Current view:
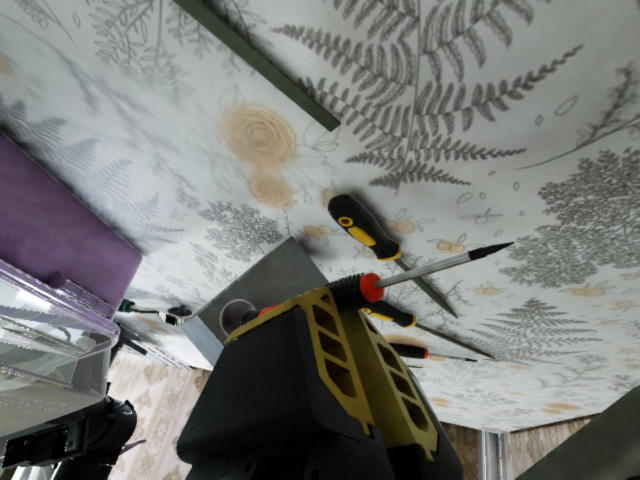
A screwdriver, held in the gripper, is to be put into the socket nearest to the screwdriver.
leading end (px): (251, 324)
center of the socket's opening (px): (239, 319)
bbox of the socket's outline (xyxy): [221, 301, 257, 338]
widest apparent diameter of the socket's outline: 38 px
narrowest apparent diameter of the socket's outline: 35 px
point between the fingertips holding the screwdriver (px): (328, 298)
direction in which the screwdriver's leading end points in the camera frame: [-0.62, 0.32, 0.71]
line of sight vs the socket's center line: 23.0°
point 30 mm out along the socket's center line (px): (261, 309)
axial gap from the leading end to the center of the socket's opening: 10 mm
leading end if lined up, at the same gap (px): (246, 316)
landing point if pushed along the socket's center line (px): (245, 327)
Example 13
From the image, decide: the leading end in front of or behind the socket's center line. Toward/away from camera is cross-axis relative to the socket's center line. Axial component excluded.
behind
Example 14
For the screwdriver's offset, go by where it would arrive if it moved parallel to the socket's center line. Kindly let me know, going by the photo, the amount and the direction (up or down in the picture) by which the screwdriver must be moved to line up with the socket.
Up, 5 mm
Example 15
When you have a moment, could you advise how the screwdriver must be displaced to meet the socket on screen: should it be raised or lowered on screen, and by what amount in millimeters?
Raised, 5 mm
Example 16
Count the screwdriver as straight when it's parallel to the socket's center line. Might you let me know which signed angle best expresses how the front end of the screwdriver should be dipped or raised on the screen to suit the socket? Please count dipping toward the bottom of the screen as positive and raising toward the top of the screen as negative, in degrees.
+2.4°
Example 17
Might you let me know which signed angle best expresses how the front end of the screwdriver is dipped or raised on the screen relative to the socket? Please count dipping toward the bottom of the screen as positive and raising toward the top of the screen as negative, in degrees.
-2.4°
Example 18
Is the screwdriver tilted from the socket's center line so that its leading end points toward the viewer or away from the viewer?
toward
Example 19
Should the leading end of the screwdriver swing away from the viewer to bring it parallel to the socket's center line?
yes
